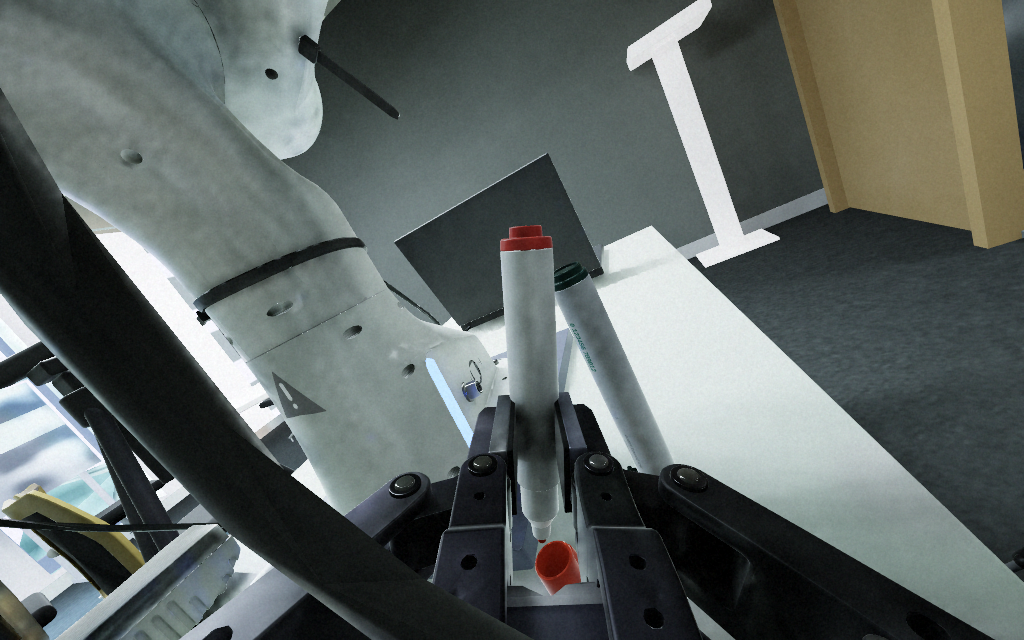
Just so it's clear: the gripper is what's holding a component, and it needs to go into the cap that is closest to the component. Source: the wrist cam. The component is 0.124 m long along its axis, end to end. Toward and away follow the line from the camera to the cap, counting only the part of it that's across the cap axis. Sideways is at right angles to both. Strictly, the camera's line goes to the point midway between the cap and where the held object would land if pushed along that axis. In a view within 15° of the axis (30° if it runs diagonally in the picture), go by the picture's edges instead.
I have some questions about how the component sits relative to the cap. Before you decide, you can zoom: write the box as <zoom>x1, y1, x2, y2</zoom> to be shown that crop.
<zoom>460, 470, 610, 620</zoom>
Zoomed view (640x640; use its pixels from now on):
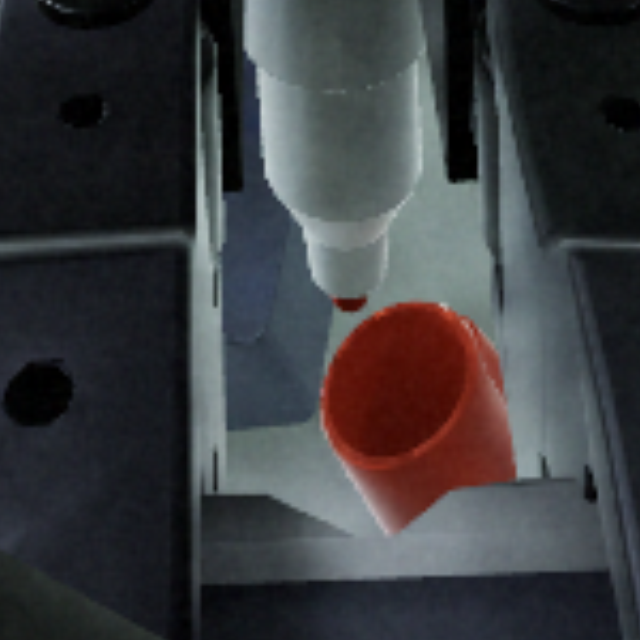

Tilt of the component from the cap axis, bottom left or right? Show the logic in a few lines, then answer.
Bottom at [350, 305]
30 mm back along its center line: [335, 28]
If it were straight, that would be at [202, 70]
The difference has a component of 134.0 px right
At about 11.37 px/mm, that's 134.0 / 11.37 = 11.8 mm
Its rear end leans asin(11.8 / 30) = 23° that way, so its bottom points left
Final answer: Left

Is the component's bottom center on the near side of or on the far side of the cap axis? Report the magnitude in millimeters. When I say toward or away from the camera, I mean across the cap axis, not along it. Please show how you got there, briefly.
Bottom at [350, 305], cap at [397, 380]
Gap along the axis ≈ 10.2 mm
Pushed straight in, it lands at [396, 380]
Its miss has a component of 0.9 px to the far side
Scale that way ≈ 8.68 px/mm
Offset = 0.9 / 8.68 = 0.1 mm
Final answer: 0.1 mm to the far side
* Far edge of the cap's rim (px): [365, 328]
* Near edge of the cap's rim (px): [433, 437]
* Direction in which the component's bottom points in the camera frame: [0.06, 0.97, 0.22]
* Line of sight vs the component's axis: 45°
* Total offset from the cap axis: 0.1 mm
